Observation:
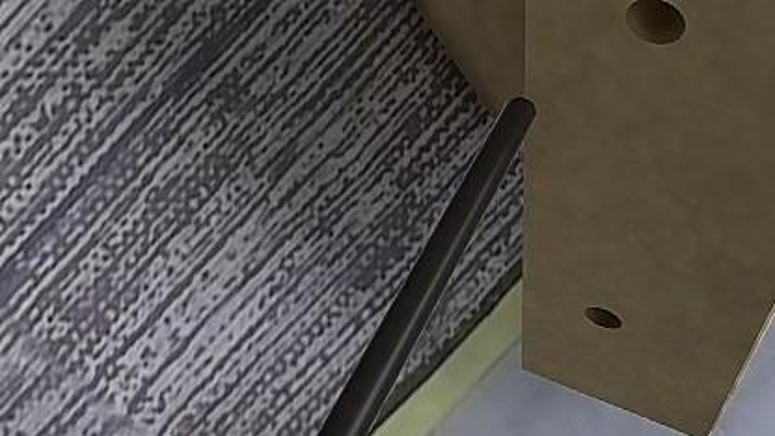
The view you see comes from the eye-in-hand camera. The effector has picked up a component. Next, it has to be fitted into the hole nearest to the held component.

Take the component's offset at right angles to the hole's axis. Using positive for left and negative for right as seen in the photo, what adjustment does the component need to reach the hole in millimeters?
-8 mm
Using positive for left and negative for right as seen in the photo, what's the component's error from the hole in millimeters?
+8 mm
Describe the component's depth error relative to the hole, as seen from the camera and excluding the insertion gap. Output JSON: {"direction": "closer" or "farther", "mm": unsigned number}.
{"direction": "farther", "mm": 5}
